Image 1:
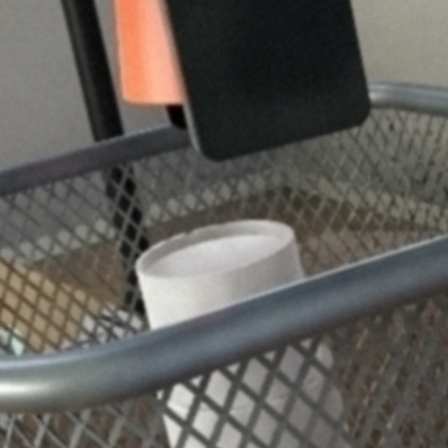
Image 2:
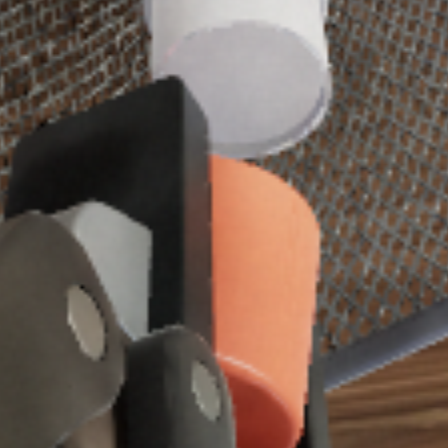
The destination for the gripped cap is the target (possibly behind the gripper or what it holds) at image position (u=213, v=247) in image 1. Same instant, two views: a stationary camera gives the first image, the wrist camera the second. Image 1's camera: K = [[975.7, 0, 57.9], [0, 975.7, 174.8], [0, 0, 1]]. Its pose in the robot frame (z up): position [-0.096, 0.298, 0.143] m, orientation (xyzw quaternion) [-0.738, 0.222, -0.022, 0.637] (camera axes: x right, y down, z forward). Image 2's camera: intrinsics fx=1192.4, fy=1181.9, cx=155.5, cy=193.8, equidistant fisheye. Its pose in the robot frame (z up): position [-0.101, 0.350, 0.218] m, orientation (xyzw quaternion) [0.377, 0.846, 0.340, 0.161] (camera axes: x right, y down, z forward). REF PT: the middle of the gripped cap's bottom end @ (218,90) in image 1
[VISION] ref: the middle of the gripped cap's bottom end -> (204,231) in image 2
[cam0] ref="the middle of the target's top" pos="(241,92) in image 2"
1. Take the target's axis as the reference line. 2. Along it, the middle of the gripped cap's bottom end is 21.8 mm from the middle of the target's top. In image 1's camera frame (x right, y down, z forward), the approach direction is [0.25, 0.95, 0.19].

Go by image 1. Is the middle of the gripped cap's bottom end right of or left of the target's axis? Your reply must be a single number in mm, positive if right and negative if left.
5.7
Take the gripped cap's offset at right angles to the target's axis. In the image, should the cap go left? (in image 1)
Yes
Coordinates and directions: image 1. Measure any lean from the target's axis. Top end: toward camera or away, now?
away
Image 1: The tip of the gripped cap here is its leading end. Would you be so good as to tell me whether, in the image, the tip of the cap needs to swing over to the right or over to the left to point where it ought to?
It needs to swing 9° over to the right.
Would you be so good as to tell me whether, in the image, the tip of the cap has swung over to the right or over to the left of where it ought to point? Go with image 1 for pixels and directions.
It has swung 9° over to the left.
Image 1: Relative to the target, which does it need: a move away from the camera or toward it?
toward
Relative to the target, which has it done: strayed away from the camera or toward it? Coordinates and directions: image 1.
away
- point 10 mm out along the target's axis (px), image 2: (244,145)
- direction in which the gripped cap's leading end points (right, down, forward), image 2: [0.15, -0.75, 0.65]
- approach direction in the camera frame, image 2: [0.02, -0.70, 0.72]
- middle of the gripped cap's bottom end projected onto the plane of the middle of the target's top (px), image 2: (201,110)
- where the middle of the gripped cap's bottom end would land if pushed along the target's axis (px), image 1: (251,237)
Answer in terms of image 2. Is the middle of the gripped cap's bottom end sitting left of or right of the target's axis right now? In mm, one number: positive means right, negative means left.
-5.1
